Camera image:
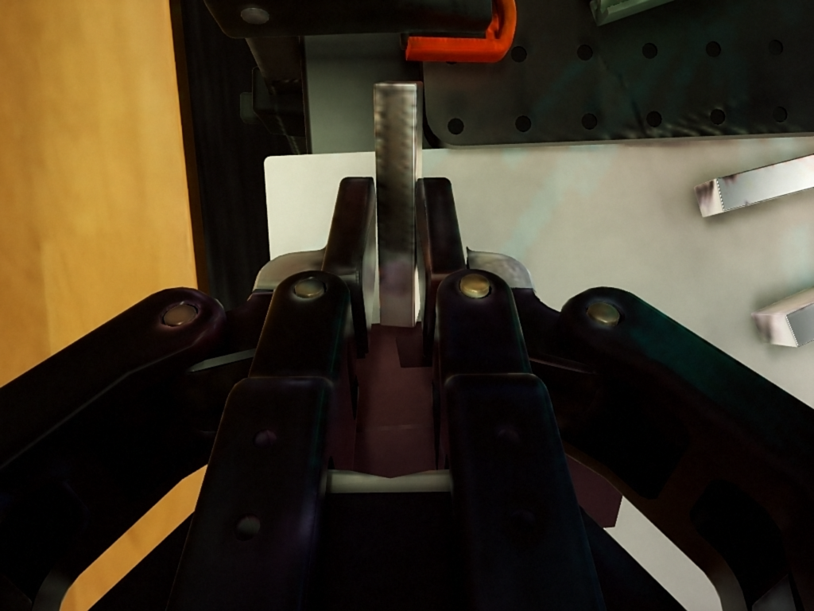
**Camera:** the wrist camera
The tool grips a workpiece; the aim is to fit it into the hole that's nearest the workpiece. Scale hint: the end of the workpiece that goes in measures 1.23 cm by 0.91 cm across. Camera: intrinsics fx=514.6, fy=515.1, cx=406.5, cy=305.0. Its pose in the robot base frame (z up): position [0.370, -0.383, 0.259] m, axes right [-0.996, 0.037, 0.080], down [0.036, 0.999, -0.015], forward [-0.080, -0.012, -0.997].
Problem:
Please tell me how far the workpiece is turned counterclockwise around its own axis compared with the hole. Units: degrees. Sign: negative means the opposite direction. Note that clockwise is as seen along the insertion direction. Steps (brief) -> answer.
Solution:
Across its leading end, its midline runs from (383,316) to (417,319)
Matched to the hole, that would run from (383,318) to (417,317)
So it's rolled about 14° clockwise
=> -14
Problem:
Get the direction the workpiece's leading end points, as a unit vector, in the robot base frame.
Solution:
[0.00, 0.89, -0.45]
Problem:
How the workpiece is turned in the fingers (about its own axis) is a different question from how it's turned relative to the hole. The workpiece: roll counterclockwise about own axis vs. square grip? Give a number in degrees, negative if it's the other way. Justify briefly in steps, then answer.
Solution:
Across its leading end, its midline runs from (383,316) to (417,319)
Square in the fingers, that would run from (383,318) to (417,318)
So it's rolled about 8° clockwise
=> -8
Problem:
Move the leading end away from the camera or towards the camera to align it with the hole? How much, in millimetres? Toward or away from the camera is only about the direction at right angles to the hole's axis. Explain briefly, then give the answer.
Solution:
Leading end at (400,318), hole at (421,350)
Gap along the axis ≈ 4.9 mm
Pushed straight in, it lands at (400,334)
Its miss has a component of 16.0 px away from the camera
Scale that way ≈ 1.94 px/mm
Offset = 16.0 / 1.94 = 8.2 mm
=> towards, 8.2 mm
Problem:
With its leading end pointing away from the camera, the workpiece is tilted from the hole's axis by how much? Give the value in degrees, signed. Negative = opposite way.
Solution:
0
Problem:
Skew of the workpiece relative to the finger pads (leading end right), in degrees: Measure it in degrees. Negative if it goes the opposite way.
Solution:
0
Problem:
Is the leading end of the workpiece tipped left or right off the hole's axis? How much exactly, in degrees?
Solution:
0°
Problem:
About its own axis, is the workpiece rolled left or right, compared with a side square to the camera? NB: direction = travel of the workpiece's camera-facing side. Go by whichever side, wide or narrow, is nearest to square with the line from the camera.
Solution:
left
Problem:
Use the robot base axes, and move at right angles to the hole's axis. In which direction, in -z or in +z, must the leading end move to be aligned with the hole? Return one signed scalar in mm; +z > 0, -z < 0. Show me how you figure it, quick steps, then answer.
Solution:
Move right ≈ 5.6 mm, along [-1.00, 0.04, 0.09]
Move away from the camera ≈ -8.3 mm, along [-0.10, -0.45, -0.89]
z: 5.6 × 0.09 + -8.3 × -0.89 = 7.9 mm
=> +7.9
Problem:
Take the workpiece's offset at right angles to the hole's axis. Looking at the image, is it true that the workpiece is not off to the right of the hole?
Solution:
Yes
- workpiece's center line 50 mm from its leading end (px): (399,117)
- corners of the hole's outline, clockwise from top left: (395,336), (440,334), (450,365), (400,368)
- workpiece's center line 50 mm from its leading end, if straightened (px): (399,117)
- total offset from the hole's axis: 10.0 mm
